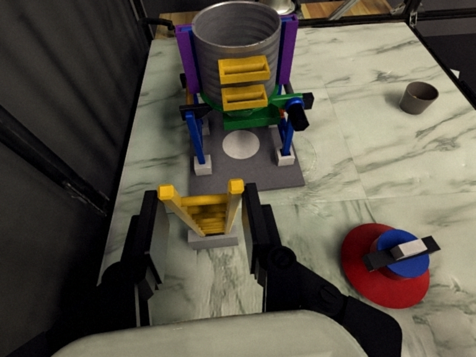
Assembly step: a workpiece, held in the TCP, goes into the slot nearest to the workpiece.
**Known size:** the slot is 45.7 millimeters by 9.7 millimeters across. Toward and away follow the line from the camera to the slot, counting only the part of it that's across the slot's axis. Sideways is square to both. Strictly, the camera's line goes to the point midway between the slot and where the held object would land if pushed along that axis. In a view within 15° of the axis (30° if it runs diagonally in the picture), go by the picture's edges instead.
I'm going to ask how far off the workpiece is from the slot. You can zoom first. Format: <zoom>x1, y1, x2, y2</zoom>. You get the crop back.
<zoom>150, 140, 280, 270</zoom>
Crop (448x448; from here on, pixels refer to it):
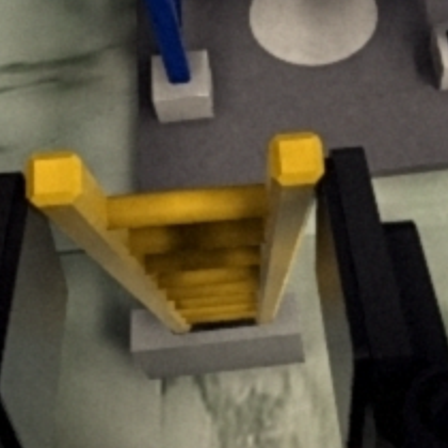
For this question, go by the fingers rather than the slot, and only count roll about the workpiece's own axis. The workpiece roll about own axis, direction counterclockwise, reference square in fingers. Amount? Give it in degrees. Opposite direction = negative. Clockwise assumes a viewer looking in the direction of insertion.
0
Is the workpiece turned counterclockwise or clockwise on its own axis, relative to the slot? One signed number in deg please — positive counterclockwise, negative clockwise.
0
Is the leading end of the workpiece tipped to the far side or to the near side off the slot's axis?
Far side
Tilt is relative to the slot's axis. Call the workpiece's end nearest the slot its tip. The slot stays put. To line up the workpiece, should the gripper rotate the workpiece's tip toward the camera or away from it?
Rotate the tip 16° toward the camera.
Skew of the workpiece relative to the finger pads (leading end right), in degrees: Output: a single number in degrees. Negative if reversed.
0
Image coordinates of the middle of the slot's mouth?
[221, 318]
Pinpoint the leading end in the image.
[222, 319]
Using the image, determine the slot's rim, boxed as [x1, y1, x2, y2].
[170, 302, 274, 335]
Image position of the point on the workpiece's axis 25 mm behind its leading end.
[221, 314]
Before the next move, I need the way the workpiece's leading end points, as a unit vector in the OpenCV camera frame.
[-0.06, 0.30, 0.95]
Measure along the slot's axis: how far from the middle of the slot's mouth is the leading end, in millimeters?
Unclear from this far: about 0 to 30 mm. A closer look would settle it.
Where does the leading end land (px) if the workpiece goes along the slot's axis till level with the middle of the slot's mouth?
[224, 323]
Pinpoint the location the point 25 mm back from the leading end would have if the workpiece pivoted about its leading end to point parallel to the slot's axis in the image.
[215, 298]
